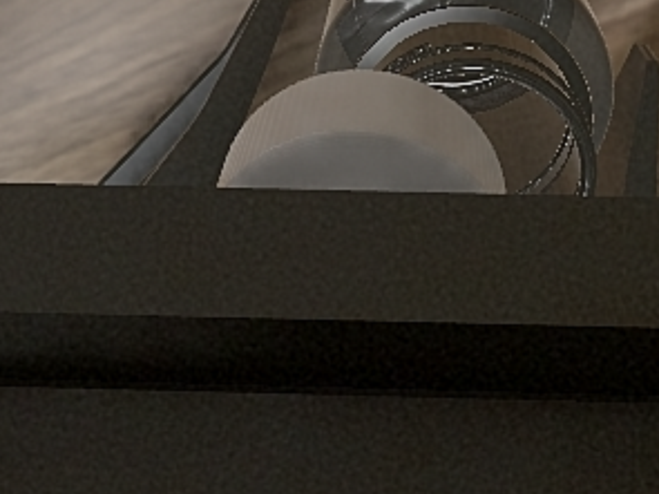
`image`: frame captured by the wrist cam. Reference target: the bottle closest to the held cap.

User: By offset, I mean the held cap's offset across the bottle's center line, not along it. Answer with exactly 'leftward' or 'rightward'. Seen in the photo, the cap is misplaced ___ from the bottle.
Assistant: leftward
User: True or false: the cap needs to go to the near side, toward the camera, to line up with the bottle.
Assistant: True
